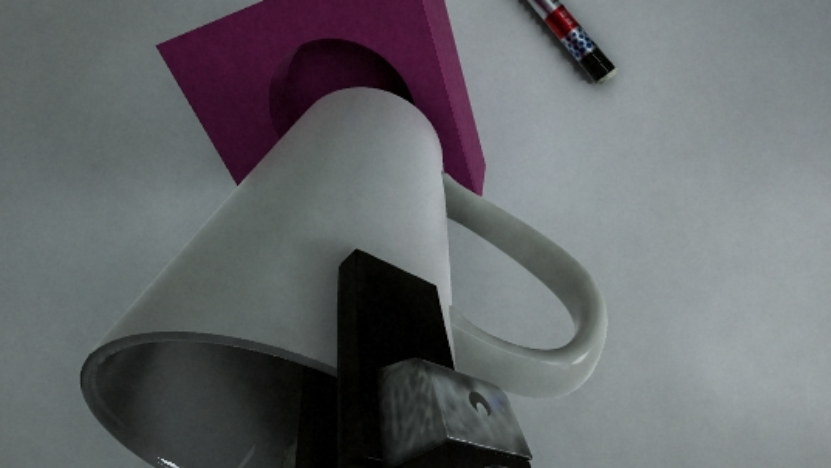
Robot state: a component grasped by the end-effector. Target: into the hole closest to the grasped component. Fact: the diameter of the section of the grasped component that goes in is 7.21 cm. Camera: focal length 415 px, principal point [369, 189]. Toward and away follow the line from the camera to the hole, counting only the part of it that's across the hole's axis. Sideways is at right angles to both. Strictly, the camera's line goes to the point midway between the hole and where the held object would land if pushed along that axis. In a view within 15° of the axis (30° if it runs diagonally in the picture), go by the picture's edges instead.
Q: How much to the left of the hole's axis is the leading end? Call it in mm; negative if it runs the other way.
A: -20.6
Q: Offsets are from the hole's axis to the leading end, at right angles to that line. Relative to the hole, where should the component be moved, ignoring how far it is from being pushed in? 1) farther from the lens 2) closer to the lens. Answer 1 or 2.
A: 2
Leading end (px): [366, 158]
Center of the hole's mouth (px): [340, 119]
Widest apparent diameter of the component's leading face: 150 px
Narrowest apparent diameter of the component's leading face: 126 px
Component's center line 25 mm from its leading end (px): [356, 188]
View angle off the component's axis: 32.8°
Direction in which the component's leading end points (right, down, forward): [0.17, -0.57, 0.80]
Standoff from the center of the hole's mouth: 6.6 mm
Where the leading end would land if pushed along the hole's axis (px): [370, 151]
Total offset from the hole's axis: 21.2 mm
